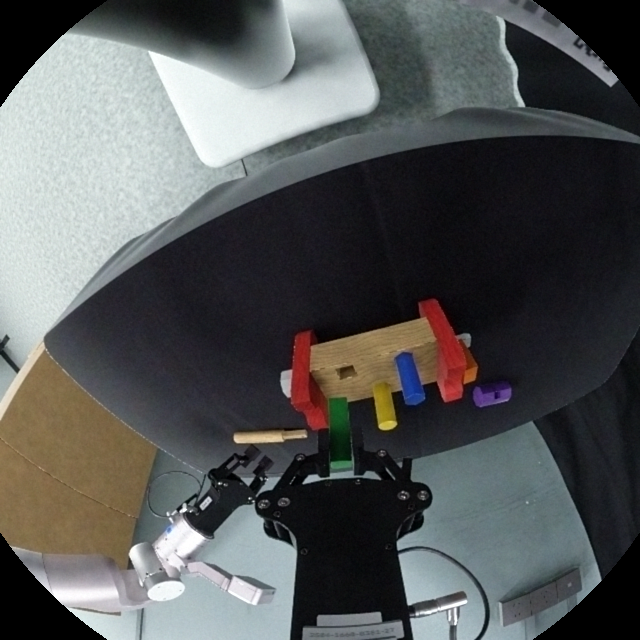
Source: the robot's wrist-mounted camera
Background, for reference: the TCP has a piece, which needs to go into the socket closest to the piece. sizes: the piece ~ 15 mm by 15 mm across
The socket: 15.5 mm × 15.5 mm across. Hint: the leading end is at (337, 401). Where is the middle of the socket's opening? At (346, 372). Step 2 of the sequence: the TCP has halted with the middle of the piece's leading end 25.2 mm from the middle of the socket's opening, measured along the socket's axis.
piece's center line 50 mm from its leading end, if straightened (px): (340, 459)
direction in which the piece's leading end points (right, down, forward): [-0.01, -0.64, 0.77]

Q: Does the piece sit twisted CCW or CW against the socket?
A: It sits twisted 13° CW.
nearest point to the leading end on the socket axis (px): (348, 397)

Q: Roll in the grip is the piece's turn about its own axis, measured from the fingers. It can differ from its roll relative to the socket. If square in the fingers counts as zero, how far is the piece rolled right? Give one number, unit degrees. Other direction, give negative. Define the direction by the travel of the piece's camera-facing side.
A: -2

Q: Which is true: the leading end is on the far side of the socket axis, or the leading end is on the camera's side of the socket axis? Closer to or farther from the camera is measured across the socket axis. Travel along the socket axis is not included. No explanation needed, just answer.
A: far side
